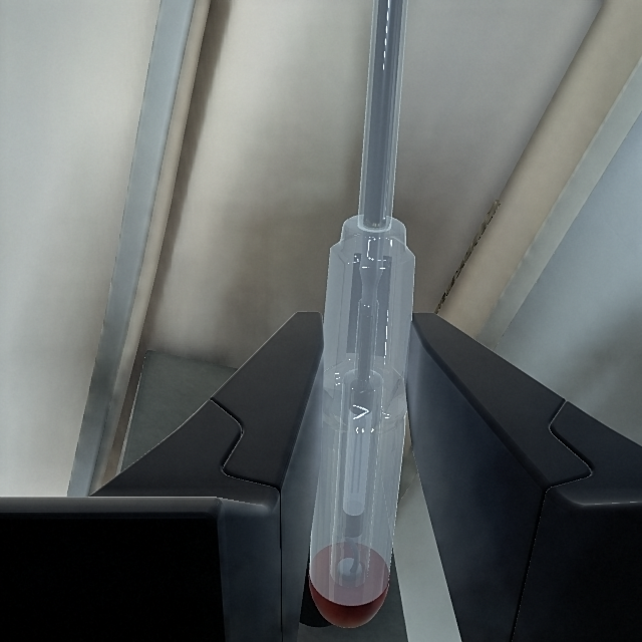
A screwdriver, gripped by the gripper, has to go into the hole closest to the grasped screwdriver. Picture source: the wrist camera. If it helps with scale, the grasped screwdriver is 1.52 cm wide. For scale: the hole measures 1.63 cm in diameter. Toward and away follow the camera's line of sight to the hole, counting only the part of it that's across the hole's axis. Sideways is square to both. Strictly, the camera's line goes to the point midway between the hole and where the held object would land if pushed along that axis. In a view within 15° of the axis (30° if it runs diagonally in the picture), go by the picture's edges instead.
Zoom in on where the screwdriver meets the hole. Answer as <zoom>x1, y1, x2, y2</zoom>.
<zoom>200, 302, 540, 642</zoom>
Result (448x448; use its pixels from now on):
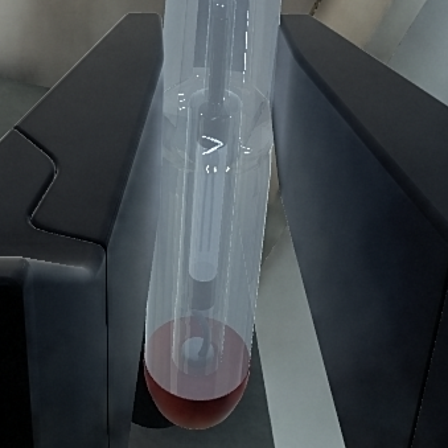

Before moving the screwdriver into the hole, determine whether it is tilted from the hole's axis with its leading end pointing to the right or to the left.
right

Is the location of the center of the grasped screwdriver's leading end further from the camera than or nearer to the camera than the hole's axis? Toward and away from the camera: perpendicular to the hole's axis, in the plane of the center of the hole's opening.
nearer

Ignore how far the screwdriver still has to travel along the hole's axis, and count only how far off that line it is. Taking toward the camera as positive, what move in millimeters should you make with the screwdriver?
-9.2 mm
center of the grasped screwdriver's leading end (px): (194, 397)
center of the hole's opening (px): (148, 381)
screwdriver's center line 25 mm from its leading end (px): (203, 270)
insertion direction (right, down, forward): [-0.32, 0.77, 0.56]
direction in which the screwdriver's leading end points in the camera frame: [-0.03, 0.87, 0.49]
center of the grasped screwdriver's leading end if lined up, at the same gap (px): (179, 327)
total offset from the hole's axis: 1.16 cm
